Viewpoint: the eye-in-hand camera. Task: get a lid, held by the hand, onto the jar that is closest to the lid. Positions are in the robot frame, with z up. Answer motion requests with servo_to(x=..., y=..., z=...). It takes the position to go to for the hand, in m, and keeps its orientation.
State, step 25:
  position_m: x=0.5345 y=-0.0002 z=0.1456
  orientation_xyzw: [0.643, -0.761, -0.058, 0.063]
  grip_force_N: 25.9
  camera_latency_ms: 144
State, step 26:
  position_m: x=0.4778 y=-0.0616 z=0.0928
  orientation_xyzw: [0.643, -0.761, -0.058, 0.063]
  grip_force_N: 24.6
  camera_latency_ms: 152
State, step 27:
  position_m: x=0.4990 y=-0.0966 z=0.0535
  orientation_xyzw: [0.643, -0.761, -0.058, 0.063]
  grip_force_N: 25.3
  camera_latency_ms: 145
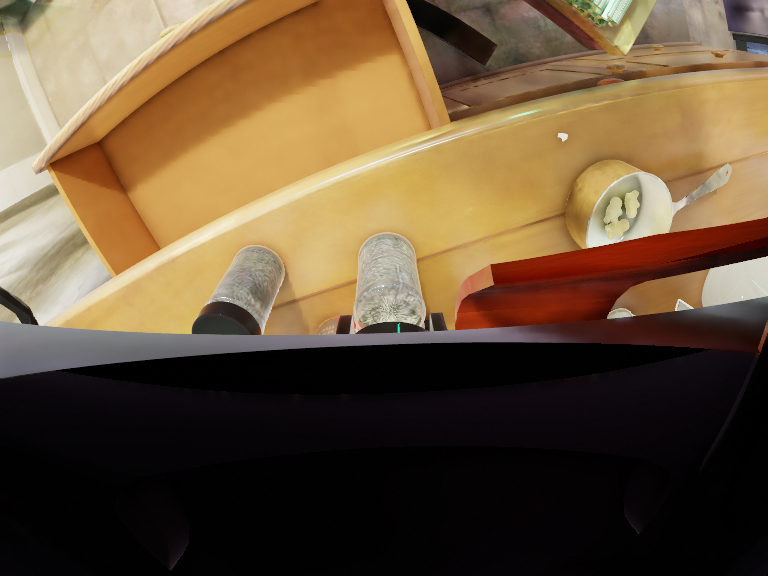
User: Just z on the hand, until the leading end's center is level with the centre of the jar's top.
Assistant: servo_to(x=0.4990, y=-0.0966, z=0.0222)
